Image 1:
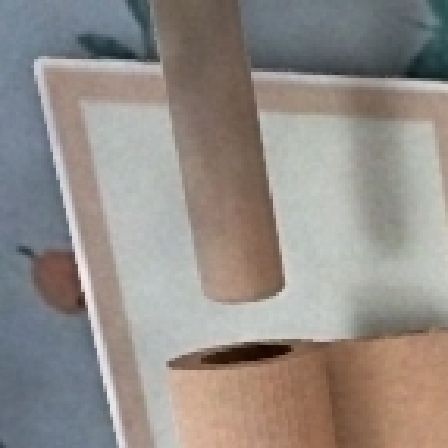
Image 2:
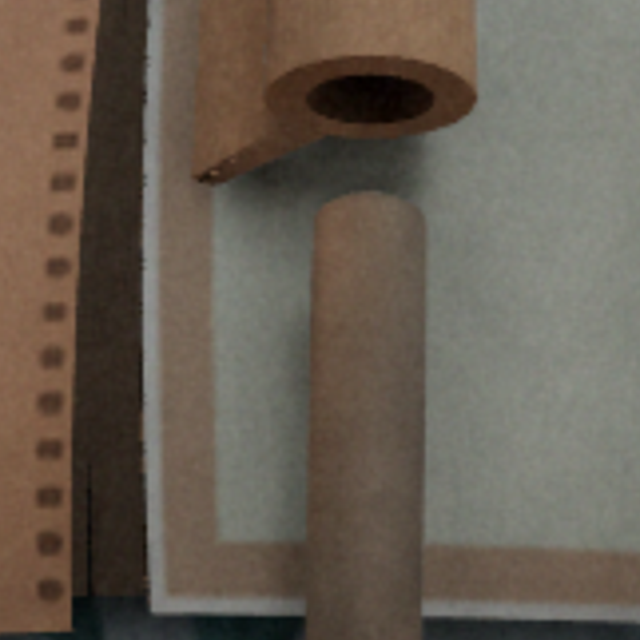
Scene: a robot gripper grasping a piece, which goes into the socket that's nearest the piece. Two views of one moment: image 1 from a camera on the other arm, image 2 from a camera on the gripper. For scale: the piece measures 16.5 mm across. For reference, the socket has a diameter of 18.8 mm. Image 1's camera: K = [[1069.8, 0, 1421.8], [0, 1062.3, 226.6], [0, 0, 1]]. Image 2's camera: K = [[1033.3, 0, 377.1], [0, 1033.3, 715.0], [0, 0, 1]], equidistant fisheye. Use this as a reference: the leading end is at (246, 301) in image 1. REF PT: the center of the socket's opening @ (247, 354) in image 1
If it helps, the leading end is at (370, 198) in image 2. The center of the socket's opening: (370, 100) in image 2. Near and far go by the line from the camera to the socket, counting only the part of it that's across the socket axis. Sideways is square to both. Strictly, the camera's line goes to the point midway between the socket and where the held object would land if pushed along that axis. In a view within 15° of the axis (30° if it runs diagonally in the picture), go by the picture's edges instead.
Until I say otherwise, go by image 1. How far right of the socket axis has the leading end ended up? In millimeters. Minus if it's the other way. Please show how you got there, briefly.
Leading end at (246, 301), socket at (247, 354)
Gap along the axis ≈ 15.4 mm
Pushed straight in, it lands at (254, 352)
Its miss has a component of 7.4 px right
Scale that way ≈ 5.08 px/mm
Offset = 7.4 / 5.08 = 1.5 mm
=> 1.5
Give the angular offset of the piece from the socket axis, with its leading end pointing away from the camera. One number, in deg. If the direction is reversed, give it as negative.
2
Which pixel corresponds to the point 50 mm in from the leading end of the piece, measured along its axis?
(217, 131)
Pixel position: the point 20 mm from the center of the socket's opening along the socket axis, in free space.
(237, 287)
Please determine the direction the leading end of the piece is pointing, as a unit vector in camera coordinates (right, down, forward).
[-0.06, 0.98, 0.20]
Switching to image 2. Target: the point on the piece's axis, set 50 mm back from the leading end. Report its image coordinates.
(364, 535)
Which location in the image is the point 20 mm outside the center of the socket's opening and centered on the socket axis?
(369, 223)
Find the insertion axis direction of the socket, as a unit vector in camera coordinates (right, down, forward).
[0.00, -0.99, -0.17]
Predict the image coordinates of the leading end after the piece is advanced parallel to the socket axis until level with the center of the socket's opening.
(371, 105)
